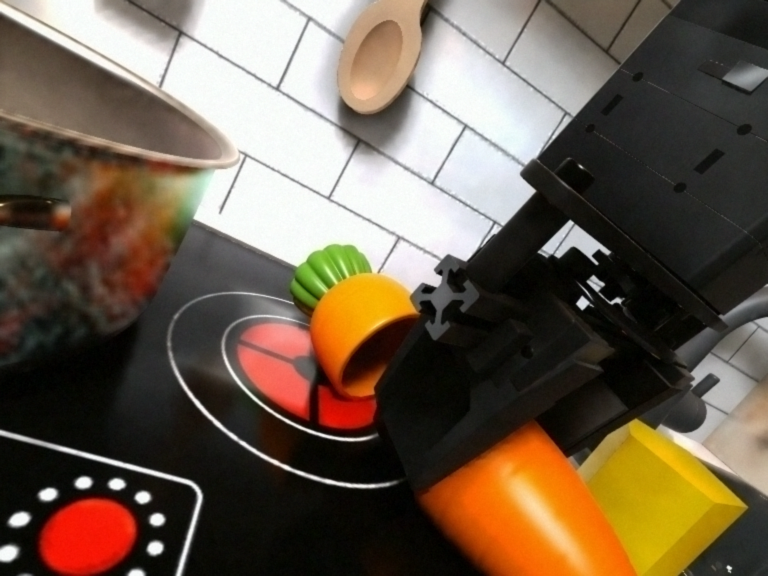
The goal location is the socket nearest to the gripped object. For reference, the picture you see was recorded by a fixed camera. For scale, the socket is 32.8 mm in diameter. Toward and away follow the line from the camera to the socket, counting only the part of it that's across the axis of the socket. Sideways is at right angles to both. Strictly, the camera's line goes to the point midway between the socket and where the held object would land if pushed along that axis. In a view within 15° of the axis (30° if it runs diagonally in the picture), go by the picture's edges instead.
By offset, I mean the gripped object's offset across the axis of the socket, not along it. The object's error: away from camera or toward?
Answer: Away from the camera.
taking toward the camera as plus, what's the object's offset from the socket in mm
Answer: -4 mm
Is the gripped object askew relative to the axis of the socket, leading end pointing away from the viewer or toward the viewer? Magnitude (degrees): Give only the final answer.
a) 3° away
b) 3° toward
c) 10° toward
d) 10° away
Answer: d
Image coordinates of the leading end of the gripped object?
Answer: [419, 396]
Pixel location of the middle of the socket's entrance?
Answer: [389, 358]
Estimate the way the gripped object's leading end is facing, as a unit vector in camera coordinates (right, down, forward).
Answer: [-0.52, -0.47, 0.71]
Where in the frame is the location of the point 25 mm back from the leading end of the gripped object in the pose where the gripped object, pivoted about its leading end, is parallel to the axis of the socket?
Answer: [473, 470]
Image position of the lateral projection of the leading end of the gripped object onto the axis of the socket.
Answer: [415, 392]
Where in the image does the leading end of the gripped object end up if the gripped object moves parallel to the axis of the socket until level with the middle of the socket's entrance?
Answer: [394, 363]
